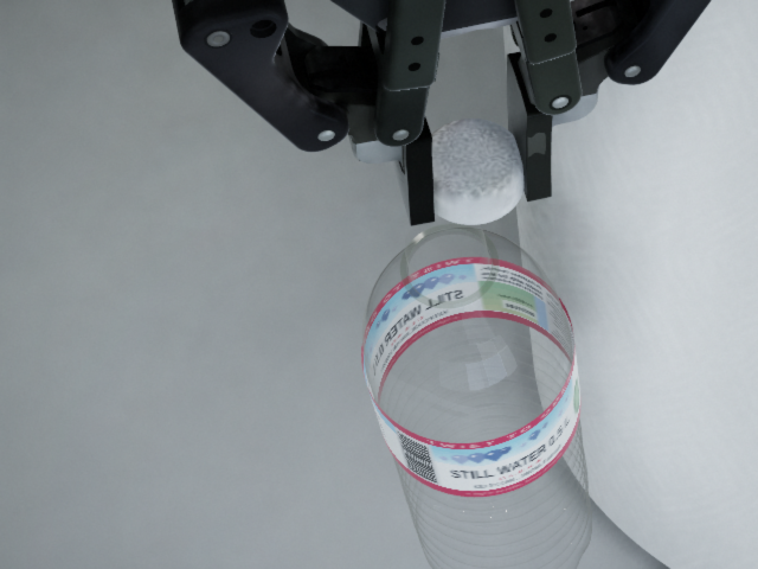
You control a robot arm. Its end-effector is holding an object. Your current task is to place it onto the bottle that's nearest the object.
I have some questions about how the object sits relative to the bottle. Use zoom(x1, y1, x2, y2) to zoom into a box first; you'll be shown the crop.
zoom(360, 100, 580, 320)
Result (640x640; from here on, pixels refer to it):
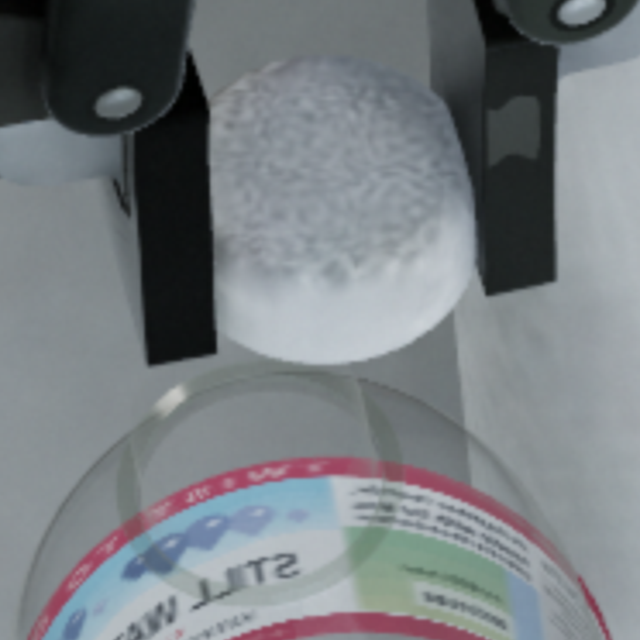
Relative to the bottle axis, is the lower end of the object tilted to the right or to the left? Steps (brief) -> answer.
Lower end at (325, 242)
10 mm back along its center line: (323, 176)
If it were straight, that would be at (313, 179)
The difference has a component of 10.0 px to the right
At about 11.0 px/mm, that's 10.0 / 11.0 = 0.9 mm
Its tail end leans asin(0.9 / 10) = 5° that way, so its lower end points to the left
So: Left
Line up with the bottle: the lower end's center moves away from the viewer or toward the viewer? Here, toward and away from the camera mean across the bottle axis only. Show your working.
Lower end at (325, 242), bottle at (246, 421)
Gap along the axis ≈ 14.6 mm
Pushed straight on, it lands at (341, 329)
Its miss has a component of 71.1 px away from the viewer
Scale that way ≈ 8.76 px/mm
Offset = 71.1 / 8.76 = 8.1 mm
So: Toward
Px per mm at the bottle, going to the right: 10.6
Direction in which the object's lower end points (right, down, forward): [0.06, 0.55, 0.84]
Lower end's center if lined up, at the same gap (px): (228, 335)
